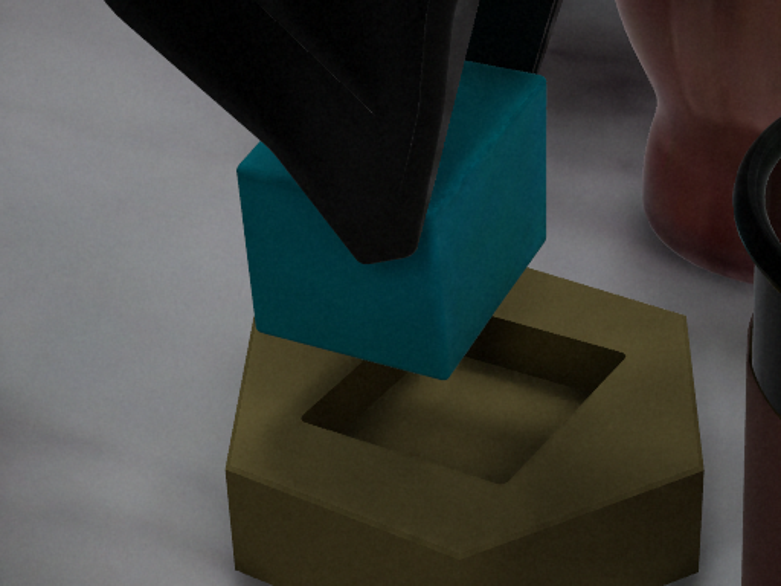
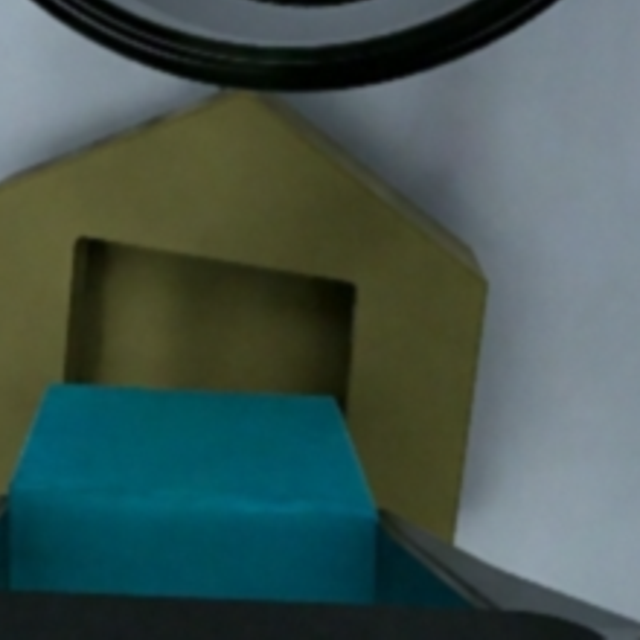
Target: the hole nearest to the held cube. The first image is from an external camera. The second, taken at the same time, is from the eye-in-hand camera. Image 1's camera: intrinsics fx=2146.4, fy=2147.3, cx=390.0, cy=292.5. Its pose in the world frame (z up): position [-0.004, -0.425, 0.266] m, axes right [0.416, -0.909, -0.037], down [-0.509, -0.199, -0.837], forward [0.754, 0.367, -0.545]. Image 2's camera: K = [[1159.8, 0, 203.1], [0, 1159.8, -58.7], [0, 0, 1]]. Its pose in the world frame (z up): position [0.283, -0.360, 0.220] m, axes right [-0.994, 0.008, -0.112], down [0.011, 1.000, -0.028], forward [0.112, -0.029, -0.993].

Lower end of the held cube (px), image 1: (403, 287)
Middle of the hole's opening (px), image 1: (465, 386)
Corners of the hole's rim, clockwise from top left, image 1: (298, 419), (436, 294), (627, 355), (498, 492)
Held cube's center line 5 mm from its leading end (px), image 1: (401, 267)
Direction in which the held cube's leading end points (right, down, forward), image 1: [0.08, 0.75, 0.66]
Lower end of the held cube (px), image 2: (190, 521)
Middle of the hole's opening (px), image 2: (203, 390)
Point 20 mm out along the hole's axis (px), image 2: (188, 438)
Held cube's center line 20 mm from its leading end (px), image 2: (194, 589)
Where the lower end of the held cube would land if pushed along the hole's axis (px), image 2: (205, 465)
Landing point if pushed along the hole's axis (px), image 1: (407, 373)
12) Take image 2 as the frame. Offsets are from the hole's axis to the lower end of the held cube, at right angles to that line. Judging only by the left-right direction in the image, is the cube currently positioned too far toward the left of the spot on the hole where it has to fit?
No
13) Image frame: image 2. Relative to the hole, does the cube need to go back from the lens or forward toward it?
Forward toward the lens, 11.8 mm.
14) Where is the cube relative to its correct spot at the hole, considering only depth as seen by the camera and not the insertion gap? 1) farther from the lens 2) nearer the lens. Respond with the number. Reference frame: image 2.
1
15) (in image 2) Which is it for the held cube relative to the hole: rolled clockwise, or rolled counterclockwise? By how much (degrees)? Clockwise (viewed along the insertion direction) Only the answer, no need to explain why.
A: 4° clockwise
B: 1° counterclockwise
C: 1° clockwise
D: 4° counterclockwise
D
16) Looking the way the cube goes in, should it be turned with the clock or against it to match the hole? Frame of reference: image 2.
With it
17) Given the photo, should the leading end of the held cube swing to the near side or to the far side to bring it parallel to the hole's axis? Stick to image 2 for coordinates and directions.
Near side
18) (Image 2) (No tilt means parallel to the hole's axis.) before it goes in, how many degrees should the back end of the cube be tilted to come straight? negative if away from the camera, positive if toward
-4°
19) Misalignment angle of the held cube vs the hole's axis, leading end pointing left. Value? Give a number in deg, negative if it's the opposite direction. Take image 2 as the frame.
8
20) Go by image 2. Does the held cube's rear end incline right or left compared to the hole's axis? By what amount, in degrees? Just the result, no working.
Right, 8°
